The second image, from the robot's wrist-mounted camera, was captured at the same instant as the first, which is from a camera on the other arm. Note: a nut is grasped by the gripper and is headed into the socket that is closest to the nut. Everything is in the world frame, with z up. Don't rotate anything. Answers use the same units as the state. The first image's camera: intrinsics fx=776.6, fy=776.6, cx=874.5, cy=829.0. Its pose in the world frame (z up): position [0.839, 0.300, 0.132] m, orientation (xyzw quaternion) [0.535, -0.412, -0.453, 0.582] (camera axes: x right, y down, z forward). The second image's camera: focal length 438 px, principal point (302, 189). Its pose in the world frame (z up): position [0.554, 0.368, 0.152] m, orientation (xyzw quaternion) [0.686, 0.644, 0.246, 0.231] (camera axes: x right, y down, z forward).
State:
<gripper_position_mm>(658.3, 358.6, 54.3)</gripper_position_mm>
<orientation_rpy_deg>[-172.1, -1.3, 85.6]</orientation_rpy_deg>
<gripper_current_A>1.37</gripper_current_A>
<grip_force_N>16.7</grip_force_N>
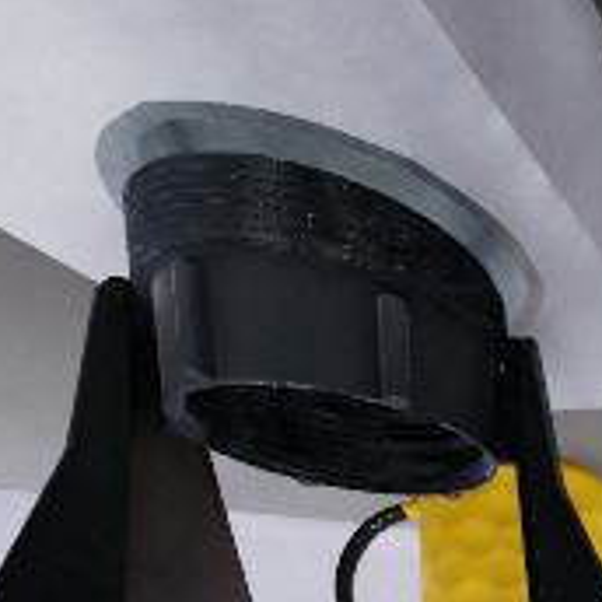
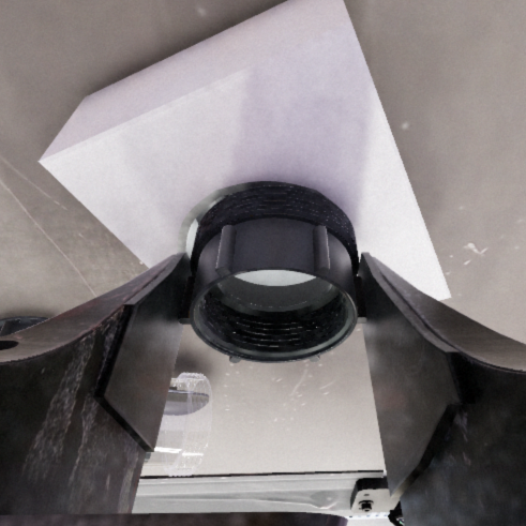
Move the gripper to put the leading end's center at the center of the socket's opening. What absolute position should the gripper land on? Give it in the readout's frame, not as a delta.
(662.2, 354.8, 53.6)

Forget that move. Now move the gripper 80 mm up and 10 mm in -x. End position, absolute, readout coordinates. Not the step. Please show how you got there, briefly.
Now at (658.3, 358.6, 54.3)
Move by (-10.0, 0.0, 80.0)
x: 658.3 - 10.0 = 648.3
y: 358.6 + 0.0 = 358.6
z: 54.3 + 80.0 = 134.3
Final answer: (648.3, 358.6, 134.3)

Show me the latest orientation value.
[-172.1, -1.3, 85.6]
